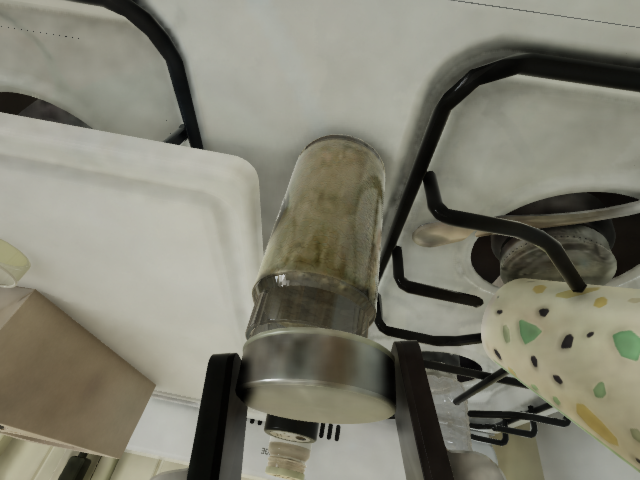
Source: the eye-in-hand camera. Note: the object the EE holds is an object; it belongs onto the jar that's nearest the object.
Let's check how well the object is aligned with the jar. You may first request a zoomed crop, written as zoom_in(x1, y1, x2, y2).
zoom_in(220, 220, 480, 480)
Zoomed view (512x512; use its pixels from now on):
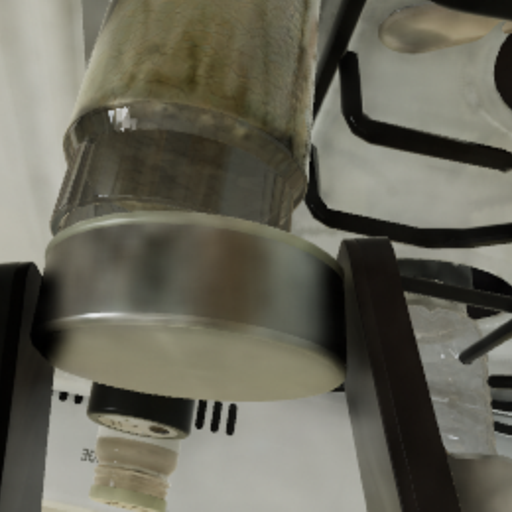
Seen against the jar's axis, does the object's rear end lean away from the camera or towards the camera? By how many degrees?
1.0° away
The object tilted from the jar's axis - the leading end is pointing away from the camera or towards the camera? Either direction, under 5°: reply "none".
none
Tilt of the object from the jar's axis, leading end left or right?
left
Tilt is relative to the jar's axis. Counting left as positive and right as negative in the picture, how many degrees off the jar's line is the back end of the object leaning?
-4.4°
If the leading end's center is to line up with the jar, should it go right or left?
left
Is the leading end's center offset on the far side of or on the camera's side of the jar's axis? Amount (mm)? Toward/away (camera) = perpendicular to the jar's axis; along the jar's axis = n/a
3 mm to the camera's side
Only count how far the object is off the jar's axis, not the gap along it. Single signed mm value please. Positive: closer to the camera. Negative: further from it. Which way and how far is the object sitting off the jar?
3
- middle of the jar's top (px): (166, 254)
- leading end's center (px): (194, 271)
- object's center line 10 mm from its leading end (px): (188, 341)
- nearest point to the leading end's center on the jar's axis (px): (162, 272)
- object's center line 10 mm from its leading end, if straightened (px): (183, 340)
